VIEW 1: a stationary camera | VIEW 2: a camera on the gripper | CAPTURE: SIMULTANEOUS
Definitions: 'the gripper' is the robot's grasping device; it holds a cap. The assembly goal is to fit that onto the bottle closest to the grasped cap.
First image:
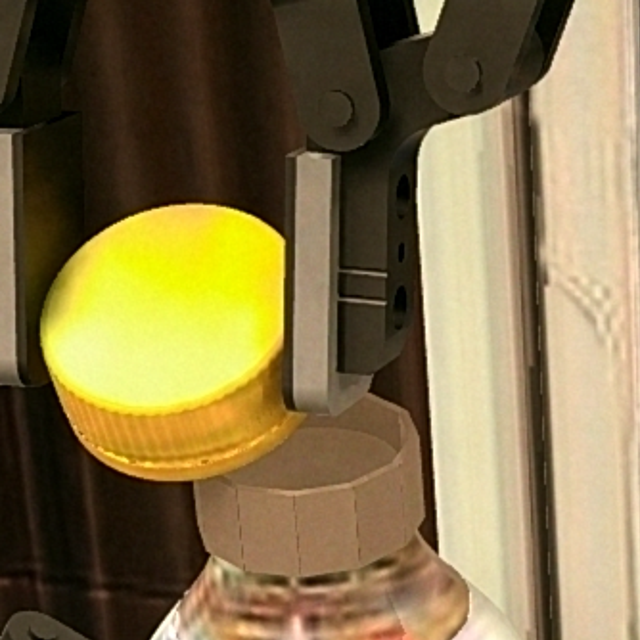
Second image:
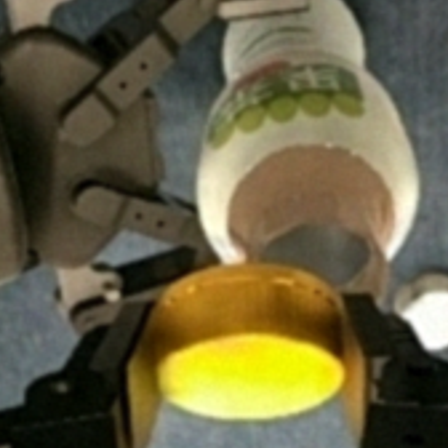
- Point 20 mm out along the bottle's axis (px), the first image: (293,317)
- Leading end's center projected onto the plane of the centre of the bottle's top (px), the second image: (249,287)
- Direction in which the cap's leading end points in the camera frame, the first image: [0.14, 0.59, 0.79]
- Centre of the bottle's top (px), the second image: (317,282)

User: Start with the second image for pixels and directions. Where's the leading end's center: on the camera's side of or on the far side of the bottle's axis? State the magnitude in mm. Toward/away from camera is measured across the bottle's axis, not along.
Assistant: 0.2 mm to the far side
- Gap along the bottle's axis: 9.7 mm
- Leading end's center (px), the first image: (196,375)

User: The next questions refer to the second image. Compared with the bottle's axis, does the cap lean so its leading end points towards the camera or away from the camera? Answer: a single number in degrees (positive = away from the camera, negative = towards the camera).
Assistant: -25

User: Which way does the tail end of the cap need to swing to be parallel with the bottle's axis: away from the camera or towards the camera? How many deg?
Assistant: 25° towards
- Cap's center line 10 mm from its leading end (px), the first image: (180,332)
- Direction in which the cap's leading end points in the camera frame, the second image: [-0.05, -0.80, 0.60]
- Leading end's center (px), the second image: (249,311)

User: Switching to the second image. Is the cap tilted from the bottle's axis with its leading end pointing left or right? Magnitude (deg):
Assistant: 1° right
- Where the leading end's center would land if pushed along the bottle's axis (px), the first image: (202,433)
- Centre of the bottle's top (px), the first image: (304,440)

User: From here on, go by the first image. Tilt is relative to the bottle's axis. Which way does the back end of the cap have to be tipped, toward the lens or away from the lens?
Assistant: Away from the lens

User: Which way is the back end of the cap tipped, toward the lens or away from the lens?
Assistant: Toward the lens
